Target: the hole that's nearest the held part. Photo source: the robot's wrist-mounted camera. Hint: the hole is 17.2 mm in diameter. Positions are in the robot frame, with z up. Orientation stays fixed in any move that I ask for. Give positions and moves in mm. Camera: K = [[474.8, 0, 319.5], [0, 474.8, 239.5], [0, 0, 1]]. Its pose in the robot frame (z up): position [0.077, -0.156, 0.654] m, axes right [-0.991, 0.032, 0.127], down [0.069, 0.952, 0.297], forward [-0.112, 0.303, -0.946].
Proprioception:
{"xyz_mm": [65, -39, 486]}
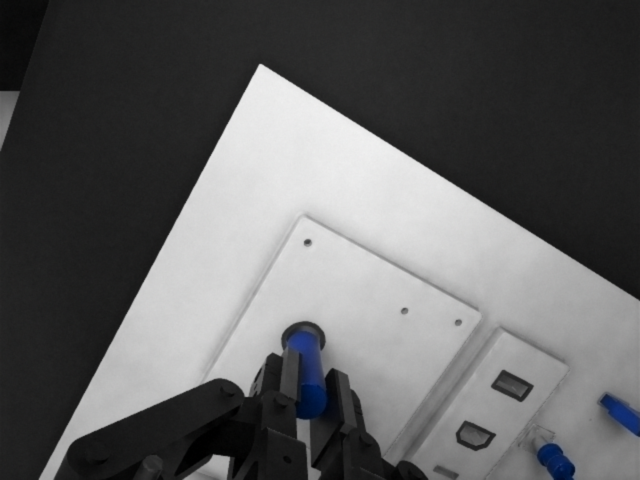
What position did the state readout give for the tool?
[65, -39, 486]

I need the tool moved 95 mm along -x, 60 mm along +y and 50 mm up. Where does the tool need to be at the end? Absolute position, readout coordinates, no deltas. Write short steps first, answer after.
Now at [65, -39, 486]
Move by [-95, 60, 50]
x: 65 - 95 = -30
y: -39 + 60 = 21
z: 486 + 50 = 536
Answer: [-30, 21, 536]
